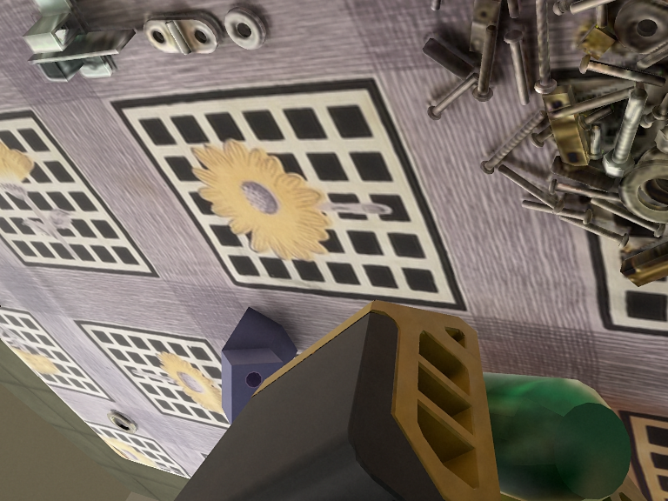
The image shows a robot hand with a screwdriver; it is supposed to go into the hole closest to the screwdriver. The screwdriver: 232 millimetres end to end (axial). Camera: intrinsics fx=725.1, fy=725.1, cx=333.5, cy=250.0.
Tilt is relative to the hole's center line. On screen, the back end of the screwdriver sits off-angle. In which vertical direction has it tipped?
Up
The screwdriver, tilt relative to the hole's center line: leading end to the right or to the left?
left
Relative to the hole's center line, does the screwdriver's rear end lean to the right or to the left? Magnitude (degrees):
3° right
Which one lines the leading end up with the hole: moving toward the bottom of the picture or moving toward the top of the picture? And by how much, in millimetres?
2.9 mm down
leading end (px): [266, 381]
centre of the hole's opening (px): [253, 379]
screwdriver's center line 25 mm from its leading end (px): [280, 384]
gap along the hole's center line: 16.7 mm
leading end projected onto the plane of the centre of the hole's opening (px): [259, 373]
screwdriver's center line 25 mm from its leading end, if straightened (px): [277, 396]
